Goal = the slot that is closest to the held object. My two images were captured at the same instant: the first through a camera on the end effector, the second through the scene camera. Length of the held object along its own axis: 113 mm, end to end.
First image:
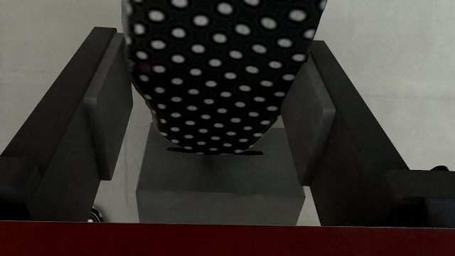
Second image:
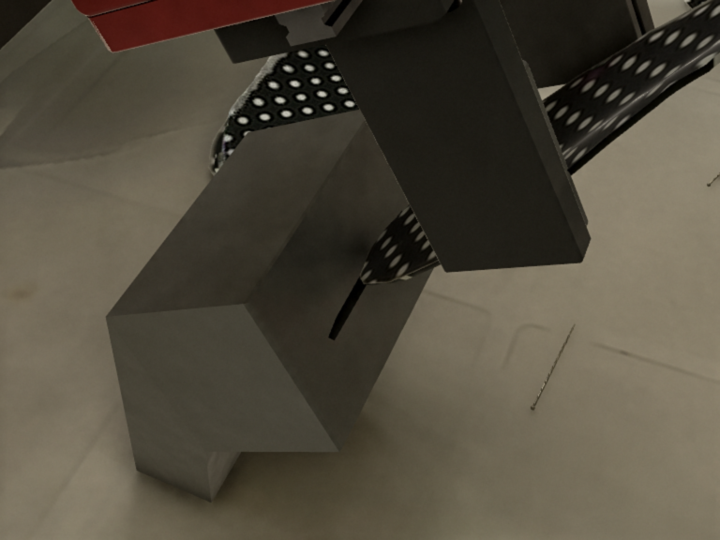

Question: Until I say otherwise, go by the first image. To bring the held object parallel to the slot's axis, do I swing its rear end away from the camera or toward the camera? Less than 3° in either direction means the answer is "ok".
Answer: Away
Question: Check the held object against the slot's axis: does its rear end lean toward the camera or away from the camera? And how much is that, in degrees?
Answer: Toward, 22°
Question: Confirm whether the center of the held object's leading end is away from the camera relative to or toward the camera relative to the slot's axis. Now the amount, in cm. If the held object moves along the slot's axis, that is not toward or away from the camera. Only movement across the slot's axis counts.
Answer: Toward, 0.29 cm
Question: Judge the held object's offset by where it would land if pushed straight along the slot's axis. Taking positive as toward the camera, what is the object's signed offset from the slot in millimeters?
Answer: +2.9 mm
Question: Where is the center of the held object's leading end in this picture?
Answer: [209, 154]
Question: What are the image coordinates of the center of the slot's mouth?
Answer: [215, 151]
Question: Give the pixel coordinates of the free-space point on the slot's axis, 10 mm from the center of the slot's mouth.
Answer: [216, 136]
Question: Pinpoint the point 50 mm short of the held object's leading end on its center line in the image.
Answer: [214, 98]
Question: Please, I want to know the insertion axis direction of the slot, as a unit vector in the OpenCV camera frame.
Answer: [-0.08, 0.76, 0.64]
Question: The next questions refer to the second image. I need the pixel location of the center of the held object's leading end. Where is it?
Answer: [370, 255]
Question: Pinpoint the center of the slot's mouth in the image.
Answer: [368, 271]
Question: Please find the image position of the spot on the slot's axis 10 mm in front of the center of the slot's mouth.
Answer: [403, 268]
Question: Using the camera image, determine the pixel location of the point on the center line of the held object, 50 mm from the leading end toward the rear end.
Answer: [515, 163]
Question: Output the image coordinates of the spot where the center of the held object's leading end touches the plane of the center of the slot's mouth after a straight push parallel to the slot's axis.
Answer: [367, 255]
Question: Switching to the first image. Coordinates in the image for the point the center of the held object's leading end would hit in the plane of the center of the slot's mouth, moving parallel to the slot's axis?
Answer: [209, 155]
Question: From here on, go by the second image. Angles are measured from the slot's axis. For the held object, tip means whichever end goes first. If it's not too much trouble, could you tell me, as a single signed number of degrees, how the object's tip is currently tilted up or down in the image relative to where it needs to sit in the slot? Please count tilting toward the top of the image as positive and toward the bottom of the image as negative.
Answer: -18°
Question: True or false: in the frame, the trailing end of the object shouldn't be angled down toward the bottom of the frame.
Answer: False
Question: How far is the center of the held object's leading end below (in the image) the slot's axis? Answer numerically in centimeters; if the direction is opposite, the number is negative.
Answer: -0.39
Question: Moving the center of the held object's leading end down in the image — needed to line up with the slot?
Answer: Yes
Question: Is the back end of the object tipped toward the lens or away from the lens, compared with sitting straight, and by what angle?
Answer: Toward the lens, 14°
